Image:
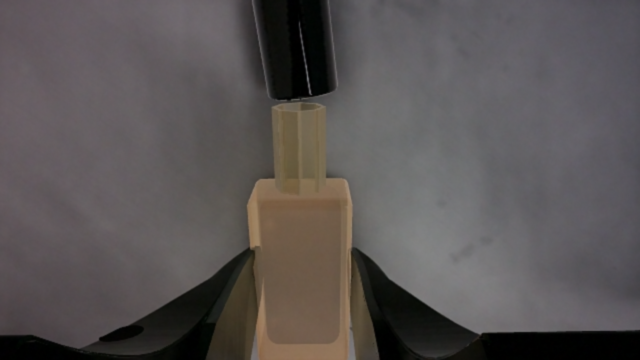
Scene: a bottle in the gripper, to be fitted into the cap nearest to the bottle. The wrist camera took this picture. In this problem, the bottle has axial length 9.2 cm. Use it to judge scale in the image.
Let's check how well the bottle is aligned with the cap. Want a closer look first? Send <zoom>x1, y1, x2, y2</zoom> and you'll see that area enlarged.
<zoom>160, 60, 420, 320</zoom>
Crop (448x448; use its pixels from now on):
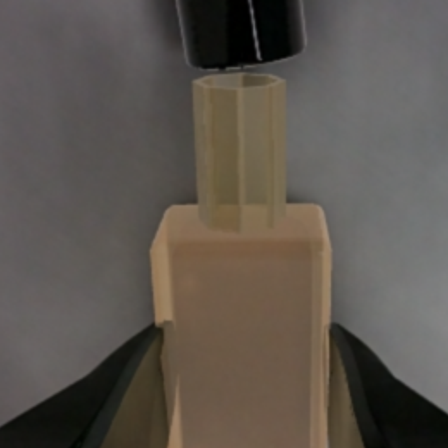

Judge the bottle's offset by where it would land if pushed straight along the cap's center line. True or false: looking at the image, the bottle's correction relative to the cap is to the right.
True

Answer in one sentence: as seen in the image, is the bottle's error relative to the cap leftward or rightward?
Its error is leftward.

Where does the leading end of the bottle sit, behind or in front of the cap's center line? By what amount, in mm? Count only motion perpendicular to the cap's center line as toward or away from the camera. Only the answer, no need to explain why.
0 mm

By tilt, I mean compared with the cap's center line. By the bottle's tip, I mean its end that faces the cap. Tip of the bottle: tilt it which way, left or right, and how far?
7° to the left

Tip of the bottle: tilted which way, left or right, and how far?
7° to the right

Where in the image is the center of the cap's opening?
(247, 58)

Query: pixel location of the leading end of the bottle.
(239, 80)

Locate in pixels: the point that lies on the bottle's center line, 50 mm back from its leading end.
(244, 325)

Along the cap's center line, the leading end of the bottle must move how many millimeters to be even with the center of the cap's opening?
4 mm

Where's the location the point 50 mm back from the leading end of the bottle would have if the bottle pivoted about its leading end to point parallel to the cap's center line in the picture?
(274, 323)

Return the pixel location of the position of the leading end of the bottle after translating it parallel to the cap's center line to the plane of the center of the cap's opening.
(236, 60)

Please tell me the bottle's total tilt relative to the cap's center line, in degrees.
7°
